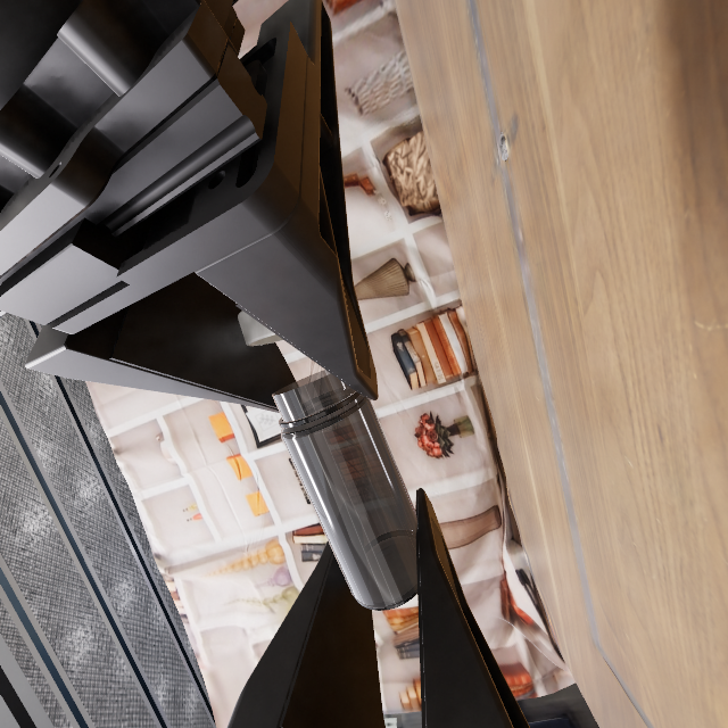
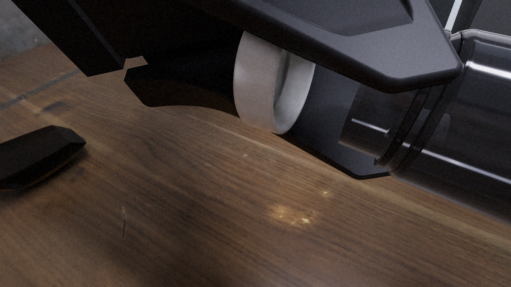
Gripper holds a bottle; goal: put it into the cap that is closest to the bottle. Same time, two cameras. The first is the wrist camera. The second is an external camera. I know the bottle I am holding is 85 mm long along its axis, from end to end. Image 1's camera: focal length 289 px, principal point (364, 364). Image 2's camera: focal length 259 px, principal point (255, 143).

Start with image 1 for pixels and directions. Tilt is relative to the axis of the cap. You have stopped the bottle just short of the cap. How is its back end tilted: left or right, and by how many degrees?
Right, 6°

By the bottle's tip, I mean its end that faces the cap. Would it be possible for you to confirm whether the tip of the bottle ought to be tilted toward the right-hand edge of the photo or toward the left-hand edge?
It ought to be tilted toward the right-hand edge.

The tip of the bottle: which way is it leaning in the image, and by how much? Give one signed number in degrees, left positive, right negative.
6°
